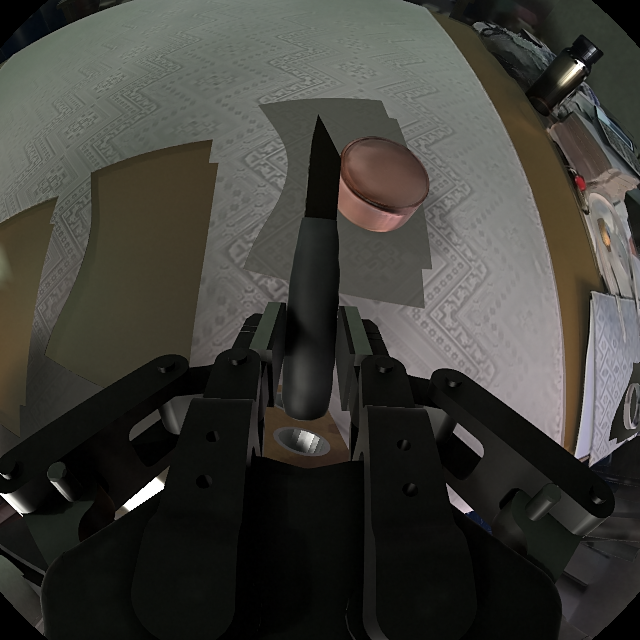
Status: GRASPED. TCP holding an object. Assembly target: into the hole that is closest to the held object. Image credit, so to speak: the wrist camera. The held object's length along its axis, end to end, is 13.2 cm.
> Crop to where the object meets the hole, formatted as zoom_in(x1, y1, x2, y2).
zoom_in(100, 200, 390, 490)
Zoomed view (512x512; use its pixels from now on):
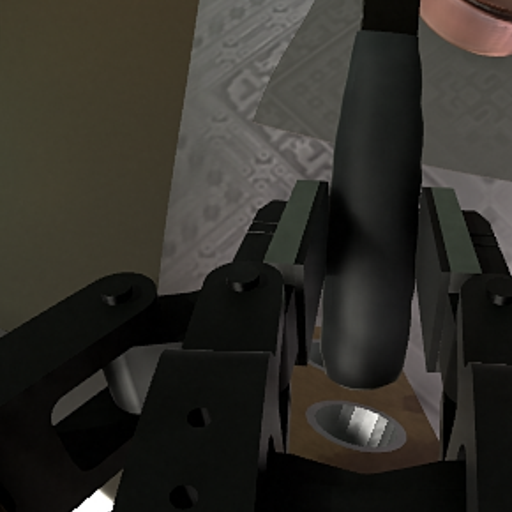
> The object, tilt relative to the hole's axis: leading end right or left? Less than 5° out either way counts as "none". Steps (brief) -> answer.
Leading end at [360, 383]
50 mm back along its center line: [378, 192]
If it were straight, that would be at [425, 202]
The difference has a component of 47.5 px left
At about 4.36 px/mm, that's 47.5 / 4.36 = 10.9 mm
Its rear end leans asin(10.9 / 50) = 13° that way, so its leading end points right
Final answer: Right
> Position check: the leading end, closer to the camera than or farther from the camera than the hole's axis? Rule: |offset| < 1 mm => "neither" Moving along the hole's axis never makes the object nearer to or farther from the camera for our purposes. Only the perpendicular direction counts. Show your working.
Leading end at [360, 383], hole at [357, 425]
Gap along the axis ≈ 11.6 mm
Pushed straight in, it lands at [348, 418]
Its miss has a component of 3.6 px farther from the camera
Scale that way ≈ 2.06 px/mm
Offset = 3.6 / 2.06 = 1.7 mm
Final answer: Farther
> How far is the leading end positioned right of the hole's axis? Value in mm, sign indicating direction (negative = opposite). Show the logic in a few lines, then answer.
Leading end at [360, 383], hole at [357, 425]
Gap along the axis ≈ 11.6 mm
Pushed straight in, it lands at [348, 418]
Its miss has a component of 10.8 px left
Scale that way ≈ 3.76 px/mm
Offset = 10.8 / 3.76 = 2.9 mm
Final answer: -2.9
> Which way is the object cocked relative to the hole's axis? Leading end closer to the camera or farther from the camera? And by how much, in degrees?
2° farther
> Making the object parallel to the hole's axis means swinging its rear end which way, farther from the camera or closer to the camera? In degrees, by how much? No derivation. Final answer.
2° farther
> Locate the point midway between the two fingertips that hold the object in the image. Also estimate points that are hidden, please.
[372, 236]
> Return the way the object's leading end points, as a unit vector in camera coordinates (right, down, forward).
[-0.10, 0.97, 0.21]
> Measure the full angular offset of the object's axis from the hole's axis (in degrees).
13
